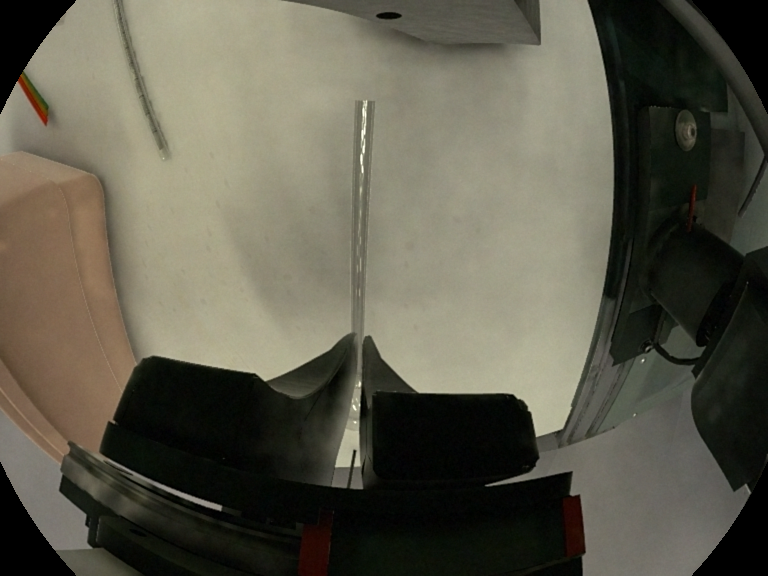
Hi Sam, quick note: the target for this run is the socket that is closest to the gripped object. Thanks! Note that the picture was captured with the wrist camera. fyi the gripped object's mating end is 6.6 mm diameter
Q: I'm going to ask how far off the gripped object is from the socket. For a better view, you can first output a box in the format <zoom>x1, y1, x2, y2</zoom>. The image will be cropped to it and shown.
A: <zoom>270, 0, 500, 230</zoom>
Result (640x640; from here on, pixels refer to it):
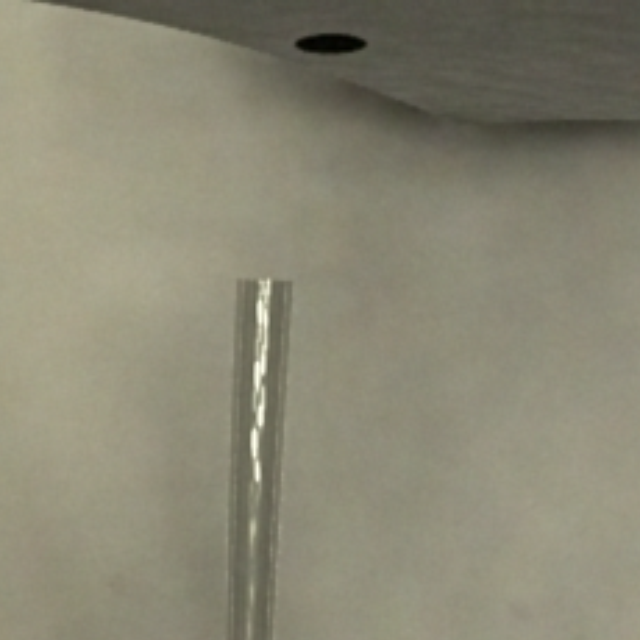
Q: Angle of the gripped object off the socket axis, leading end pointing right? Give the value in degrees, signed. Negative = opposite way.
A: 5
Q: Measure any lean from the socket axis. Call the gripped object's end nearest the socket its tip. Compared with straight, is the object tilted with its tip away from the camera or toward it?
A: It's tilted with its tip toward the camera.
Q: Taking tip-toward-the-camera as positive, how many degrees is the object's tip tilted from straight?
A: 3 degrees
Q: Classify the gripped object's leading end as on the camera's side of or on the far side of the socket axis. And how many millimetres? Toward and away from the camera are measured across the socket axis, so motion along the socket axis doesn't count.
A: Camera's side, 2 mm
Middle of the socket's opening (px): (330, 44)
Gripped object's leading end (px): (265, 279)
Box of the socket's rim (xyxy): [294, 33, 367, 54]
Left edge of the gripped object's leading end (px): (235, 279)
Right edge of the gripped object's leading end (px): (294, 281)
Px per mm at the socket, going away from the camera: 2.6
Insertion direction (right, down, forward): [-0.02, -0.83, -0.56]
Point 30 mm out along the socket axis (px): (335, 277)
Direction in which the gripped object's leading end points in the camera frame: [0.07, -0.80, -0.60]
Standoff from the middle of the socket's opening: 30 mm
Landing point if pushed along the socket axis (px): (258, 40)
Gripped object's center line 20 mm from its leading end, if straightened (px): (270, 445)
